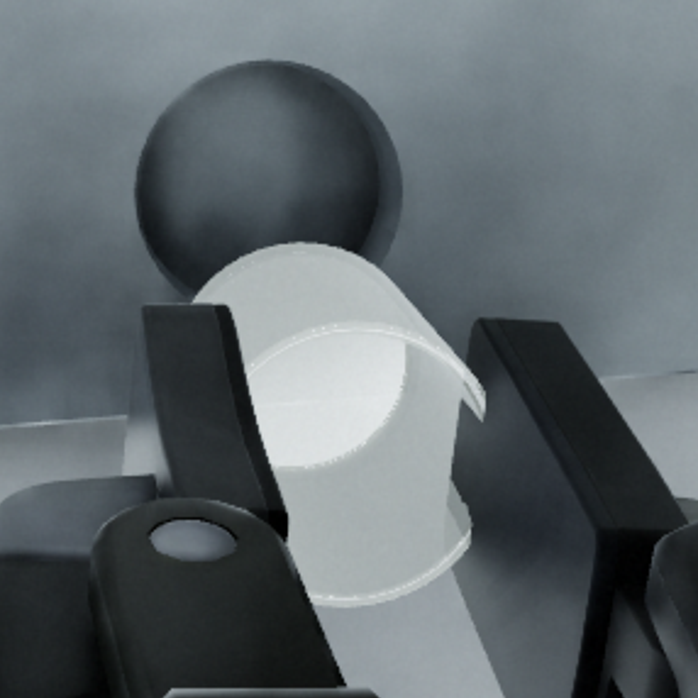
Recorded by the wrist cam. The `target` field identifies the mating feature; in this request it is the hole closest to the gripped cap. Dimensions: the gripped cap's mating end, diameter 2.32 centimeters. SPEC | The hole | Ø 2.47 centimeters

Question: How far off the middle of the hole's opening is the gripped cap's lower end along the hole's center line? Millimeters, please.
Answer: Hard to tell when looking along the axis: about 0 to 12 mm. A side view would help.
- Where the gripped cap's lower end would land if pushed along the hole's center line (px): [291, 354]
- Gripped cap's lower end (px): [295, 360]
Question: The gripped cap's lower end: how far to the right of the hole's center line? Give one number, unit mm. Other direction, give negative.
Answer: 2.2
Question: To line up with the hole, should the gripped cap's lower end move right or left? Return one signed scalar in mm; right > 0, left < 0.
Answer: -2.2
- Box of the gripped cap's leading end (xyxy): [171, 240, 418, 477]
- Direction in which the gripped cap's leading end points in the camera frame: [-0.04, -0.24, 0.97]
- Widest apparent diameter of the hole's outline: 268 px
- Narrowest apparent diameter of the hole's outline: 264 px
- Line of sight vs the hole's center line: 5.0 deg
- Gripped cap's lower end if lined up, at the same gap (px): [271, 195]
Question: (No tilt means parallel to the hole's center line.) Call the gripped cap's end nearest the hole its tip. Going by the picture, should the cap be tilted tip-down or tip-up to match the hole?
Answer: tip-down
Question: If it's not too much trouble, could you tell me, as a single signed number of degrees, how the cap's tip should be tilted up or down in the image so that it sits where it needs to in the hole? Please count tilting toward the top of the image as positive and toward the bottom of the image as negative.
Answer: -9.6°
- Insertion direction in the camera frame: [0.03, -0.07, 1.00]
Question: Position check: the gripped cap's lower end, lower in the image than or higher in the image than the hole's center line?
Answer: Lower
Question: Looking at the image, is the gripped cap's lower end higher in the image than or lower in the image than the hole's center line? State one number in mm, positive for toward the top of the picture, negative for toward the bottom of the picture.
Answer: -15.0
